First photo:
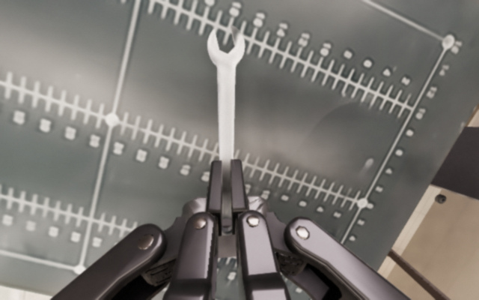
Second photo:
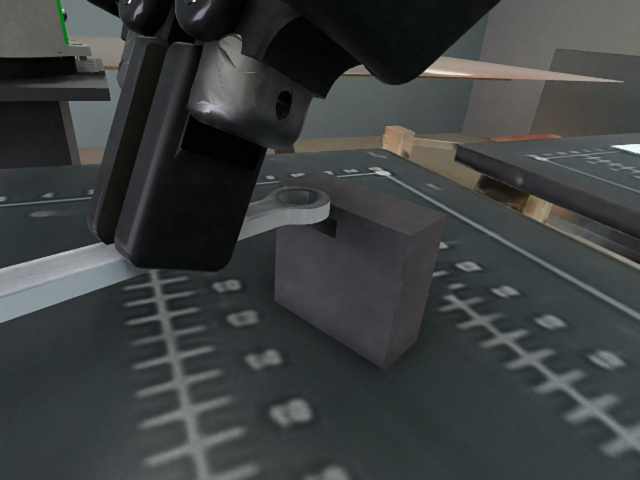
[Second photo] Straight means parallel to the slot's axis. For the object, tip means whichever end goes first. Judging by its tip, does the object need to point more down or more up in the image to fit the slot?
up

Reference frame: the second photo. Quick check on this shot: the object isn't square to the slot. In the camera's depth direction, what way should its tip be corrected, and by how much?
Away from the camera, 3°

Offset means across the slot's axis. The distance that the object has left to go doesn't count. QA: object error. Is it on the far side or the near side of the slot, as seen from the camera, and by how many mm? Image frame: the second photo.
Near side, 7.8 mm

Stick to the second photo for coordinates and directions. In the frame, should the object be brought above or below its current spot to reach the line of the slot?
Below
